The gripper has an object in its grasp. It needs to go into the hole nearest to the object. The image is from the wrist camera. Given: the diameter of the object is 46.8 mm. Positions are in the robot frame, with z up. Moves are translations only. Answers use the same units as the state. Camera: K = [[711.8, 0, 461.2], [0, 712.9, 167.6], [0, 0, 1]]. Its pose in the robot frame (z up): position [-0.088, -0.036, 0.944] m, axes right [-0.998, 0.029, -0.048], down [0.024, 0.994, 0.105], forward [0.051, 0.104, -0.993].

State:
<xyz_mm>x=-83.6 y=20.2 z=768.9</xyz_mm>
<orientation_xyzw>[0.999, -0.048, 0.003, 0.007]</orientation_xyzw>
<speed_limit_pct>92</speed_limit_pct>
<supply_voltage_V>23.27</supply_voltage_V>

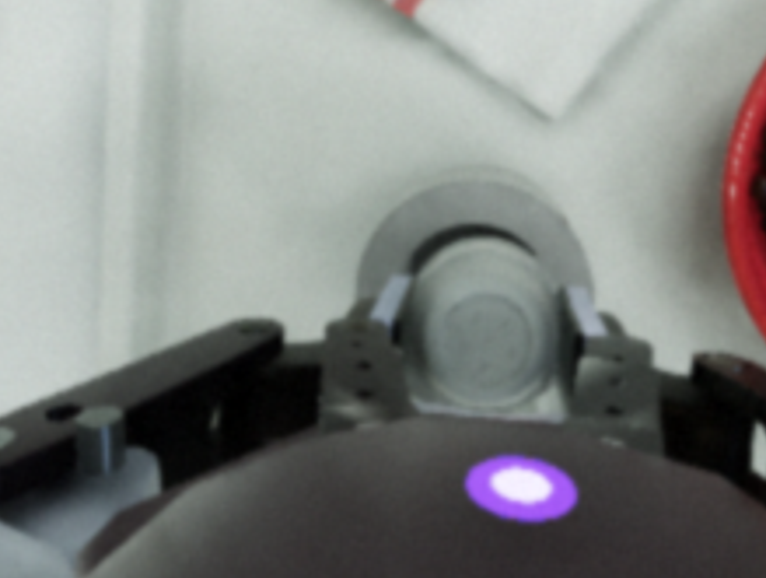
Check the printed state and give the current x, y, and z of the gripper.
x=-83.6 y=20.2 z=768.9
